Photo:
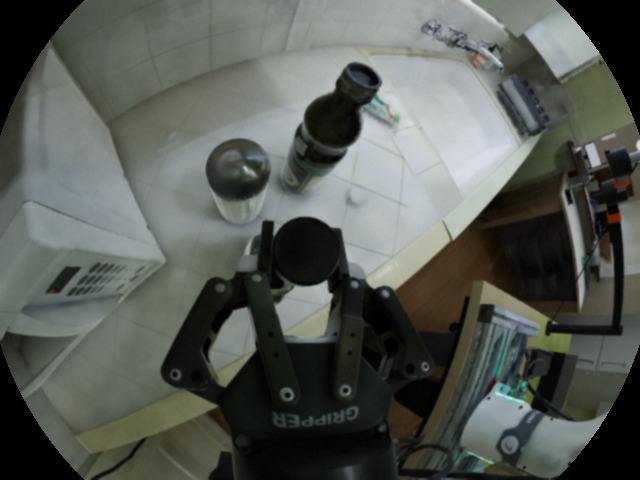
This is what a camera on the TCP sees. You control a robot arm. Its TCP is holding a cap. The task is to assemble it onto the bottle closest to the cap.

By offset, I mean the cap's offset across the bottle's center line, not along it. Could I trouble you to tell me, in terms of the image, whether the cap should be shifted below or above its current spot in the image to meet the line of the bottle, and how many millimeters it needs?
Below, 9.0 mm
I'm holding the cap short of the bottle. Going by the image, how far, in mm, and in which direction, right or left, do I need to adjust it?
12.8 mm, left
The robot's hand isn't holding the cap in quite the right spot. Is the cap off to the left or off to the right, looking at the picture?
It's off to the right.
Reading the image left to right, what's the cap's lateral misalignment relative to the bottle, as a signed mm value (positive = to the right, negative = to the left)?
+12.8 mm
